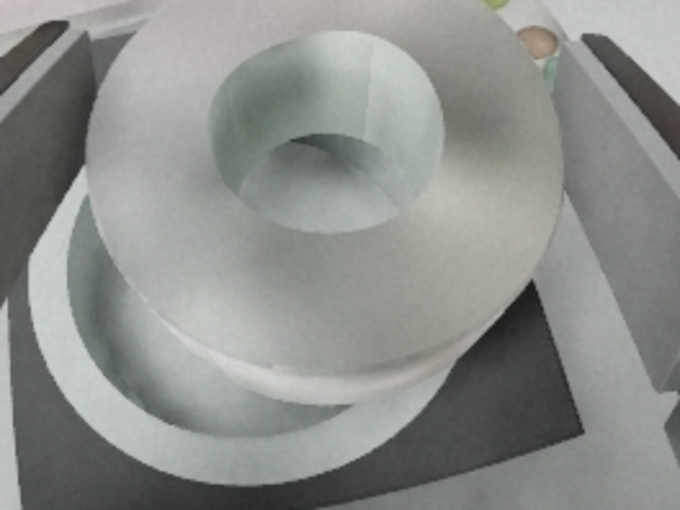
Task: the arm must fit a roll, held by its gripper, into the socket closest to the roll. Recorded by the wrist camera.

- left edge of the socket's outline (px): x=66, y=281
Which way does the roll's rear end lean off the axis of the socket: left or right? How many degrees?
right, 1°
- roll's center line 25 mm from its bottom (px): x=327, y=138
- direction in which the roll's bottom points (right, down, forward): [-0.01, 0.55, 0.84]
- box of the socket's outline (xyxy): [67, 94, 431, 438]
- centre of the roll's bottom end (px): x=327, y=212
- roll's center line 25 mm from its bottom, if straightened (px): x=322, y=136
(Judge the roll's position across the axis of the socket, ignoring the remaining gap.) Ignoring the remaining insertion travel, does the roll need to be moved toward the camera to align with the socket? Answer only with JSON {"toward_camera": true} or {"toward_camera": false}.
{"toward_camera": true}
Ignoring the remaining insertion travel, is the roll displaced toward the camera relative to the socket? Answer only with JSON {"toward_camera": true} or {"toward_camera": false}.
{"toward_camera": false}
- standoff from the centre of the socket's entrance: 6 mm
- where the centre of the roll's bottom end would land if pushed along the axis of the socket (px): x=328, y=225
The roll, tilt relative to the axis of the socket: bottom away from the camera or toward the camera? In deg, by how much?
away, 1°
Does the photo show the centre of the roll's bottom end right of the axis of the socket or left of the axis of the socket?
right
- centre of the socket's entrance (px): x=243, y=250
